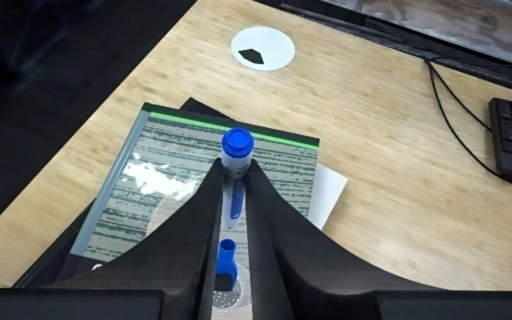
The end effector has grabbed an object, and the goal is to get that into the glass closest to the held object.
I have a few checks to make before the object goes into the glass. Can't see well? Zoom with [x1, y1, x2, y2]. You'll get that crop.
[60, 50, 330, 320]
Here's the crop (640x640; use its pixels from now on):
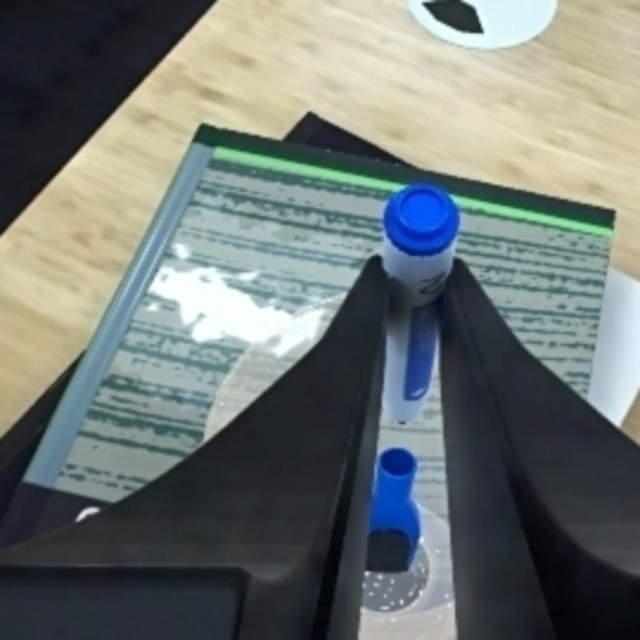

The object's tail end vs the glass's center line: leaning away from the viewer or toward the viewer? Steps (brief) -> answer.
If it were straight, the object would be seen about 23° from end-on
It's seen about 17° from end-on
Its tail end leans 23 - 17 = 6° toward the viewer, so its lower end points away from the viewer
Answer: Toward

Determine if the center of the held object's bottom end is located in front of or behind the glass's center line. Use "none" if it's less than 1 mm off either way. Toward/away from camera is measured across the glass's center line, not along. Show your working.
Lower end at (402, 420), glass at (384, 440)
Gap along the axis ≈ 1.2 mm
Pushed straight in, it lands at (402, 422)
Its miss has a component of 18.6 px away from the viewer
Scale that way ≈ 4.22 px/mm
Offset = 18.6 / 4.22 = 4.4 mm
Answer: Behind

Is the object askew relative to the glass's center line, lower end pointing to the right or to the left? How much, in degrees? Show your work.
Lower end at (402, 420)
50 mm back along its center line: (410, 337)
If it were straight, that would be at (405, 310)
The difference has a component of 5.0 px to the right
At about 5.66 px/mm, that's 5.0 / 5.66 = 0.9 mm
Its tail end leans asin(0.9 / 50) = 1° that way, so its lower end points to the left
Answer: Left, 1°
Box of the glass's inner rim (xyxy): [214, 295, 549, 617]
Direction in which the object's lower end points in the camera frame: [-0.09, 0.44, 0.89]
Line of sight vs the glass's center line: 21°
